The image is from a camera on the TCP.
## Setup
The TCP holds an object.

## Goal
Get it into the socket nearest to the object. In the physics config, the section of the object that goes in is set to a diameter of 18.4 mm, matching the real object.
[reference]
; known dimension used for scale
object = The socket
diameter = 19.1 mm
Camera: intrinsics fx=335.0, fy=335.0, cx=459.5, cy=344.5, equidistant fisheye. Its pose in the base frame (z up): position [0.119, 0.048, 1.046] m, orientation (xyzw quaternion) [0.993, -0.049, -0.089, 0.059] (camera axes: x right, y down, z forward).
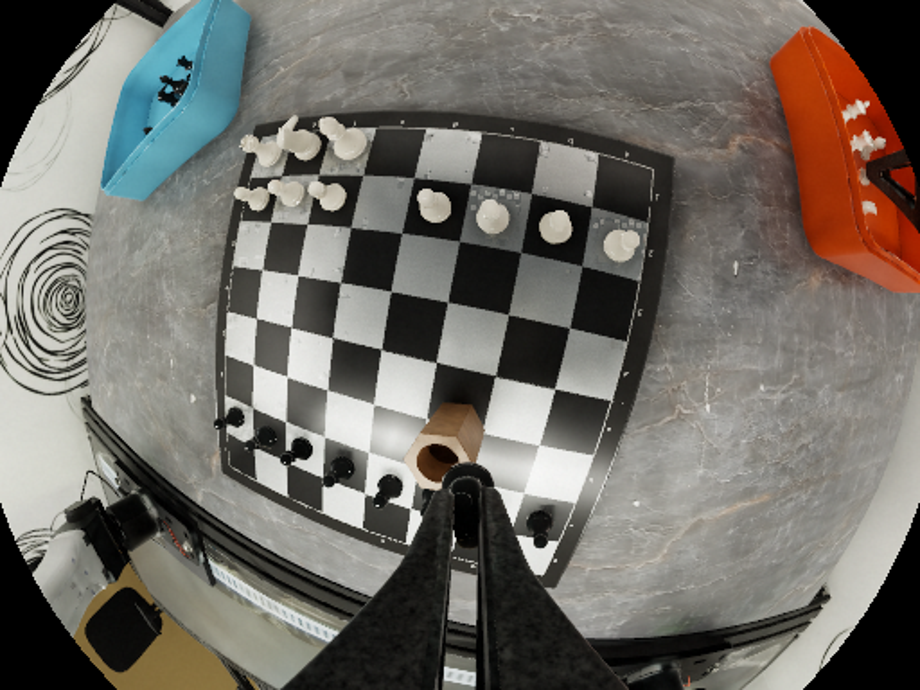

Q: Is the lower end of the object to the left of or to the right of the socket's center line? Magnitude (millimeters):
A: right, 13.4 mm

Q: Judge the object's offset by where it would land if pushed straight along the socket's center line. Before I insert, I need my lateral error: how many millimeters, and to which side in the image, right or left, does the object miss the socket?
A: 13.4 mm, right
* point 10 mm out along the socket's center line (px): (432, 475)

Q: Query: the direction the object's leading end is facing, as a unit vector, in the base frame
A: [-0.13, 0.02, -0.99]
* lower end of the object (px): (468, 482)
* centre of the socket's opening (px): (437, 464)

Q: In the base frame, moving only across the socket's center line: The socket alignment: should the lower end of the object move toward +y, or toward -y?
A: -y

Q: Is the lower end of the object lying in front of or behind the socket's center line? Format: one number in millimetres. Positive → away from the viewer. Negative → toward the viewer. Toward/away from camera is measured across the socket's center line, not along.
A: -10.1
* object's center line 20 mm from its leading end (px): (466, 515)

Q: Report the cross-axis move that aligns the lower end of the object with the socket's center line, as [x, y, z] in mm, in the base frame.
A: [-16.5, -3.3, 0.0]
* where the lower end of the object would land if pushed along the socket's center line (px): (475, 456)

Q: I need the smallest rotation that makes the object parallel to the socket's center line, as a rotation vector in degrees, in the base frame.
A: [-1, -8, 0]
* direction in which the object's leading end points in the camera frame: [0.04, -0.14, 0.99]
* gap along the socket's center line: 21.1 mm

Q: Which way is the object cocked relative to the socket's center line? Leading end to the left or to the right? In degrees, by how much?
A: left, 7°

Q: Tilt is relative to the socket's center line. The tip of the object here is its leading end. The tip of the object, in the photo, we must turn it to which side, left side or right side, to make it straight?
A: right
